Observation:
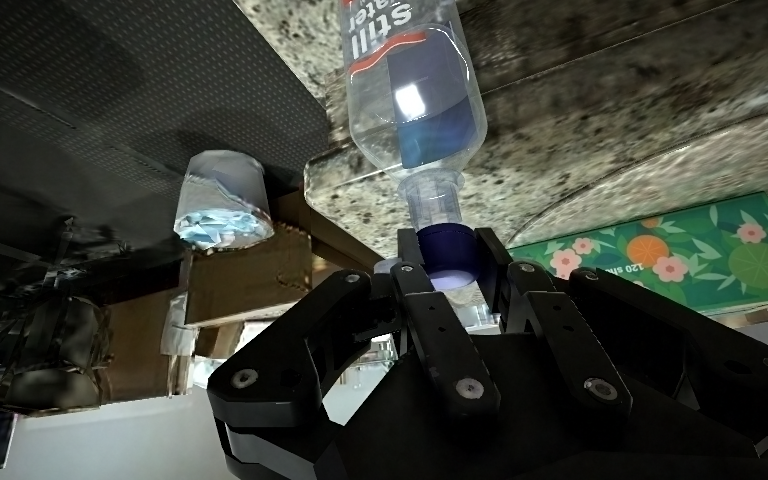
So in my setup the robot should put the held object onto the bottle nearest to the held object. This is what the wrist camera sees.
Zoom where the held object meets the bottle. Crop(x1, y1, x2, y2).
crop(400, 190, 520, 310)
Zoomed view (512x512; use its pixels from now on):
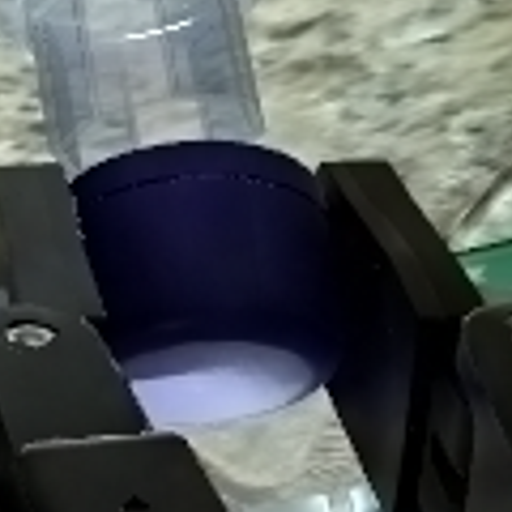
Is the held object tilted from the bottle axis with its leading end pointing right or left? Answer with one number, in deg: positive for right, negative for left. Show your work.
Leading end at (185, 208)
20 mm back along its center line: (202, 380)
If it were straight, that would be at (218, 385)
The difference has a component of 14.7 px left
At about 9.84 px/mm, that's 14.7 / 9.84 = 1.5 mm
Its tail end leans asin(1.5 / 20) = 4° that way, so its leading end points right
Answer: 4
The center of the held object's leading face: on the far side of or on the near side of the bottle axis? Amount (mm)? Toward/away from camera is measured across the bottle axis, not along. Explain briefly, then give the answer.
Leading end at (185, 208), bottle at (158, 142)
Gap along the axis ≈ 7.1 mm
Pushed straight on, it lands at (174, 149)
Its miss has a component of 9.7 px to the far side
Scale that way ≈ 3.62 px/mm
Offset = 9.7 / 3.62 = 2.7 mm
Answer: Far side, 2.7 mm
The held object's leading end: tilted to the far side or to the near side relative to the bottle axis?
Far side
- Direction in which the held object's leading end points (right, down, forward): [-0.01, -0.88, 0.48]
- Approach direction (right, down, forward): [-0.11, -0.92, 0.38]
